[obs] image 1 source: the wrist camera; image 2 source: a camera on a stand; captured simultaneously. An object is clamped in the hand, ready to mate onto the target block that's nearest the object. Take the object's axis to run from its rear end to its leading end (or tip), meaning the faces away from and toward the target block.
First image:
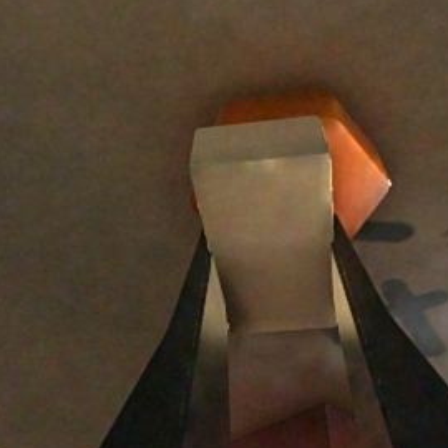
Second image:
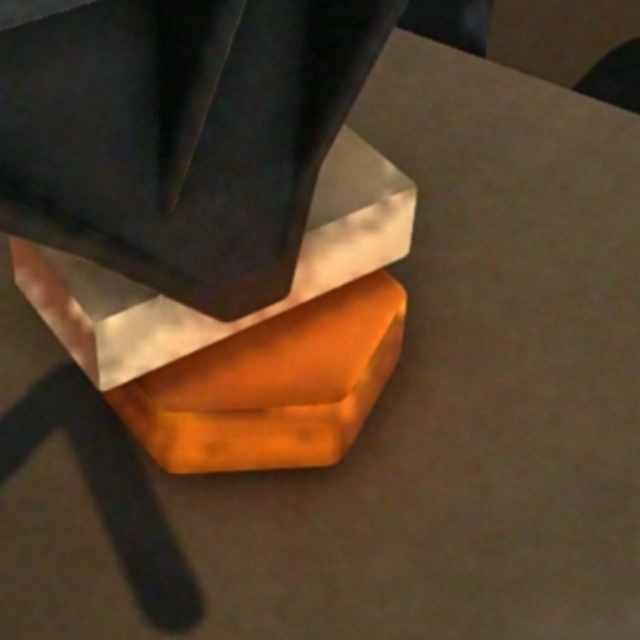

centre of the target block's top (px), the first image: (288, 196)
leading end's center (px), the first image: (268, 212)
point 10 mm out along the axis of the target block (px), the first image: (291, 225)
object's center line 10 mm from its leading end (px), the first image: (271, 241)
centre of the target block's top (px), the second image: (242, 299)
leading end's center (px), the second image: (213, 271)
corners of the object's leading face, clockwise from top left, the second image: (13, 285), (309, 165), (411, 256), (100, 397)
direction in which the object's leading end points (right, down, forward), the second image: [0.02, 0.70, 0.71]
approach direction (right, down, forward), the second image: [0.04, 0.70, 0.71]
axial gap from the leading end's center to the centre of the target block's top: 3.0 mm
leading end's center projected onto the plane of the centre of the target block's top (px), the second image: (214, 284)
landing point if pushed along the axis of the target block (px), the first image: (268, 203)

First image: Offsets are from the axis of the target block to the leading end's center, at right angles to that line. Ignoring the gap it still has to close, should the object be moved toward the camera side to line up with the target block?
Yes

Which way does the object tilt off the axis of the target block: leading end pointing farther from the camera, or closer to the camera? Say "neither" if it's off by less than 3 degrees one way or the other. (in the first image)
neither

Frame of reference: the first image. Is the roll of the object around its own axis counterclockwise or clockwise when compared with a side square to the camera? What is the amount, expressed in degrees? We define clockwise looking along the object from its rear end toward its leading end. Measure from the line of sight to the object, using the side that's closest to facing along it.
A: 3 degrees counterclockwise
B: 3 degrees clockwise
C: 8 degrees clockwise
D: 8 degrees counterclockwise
A
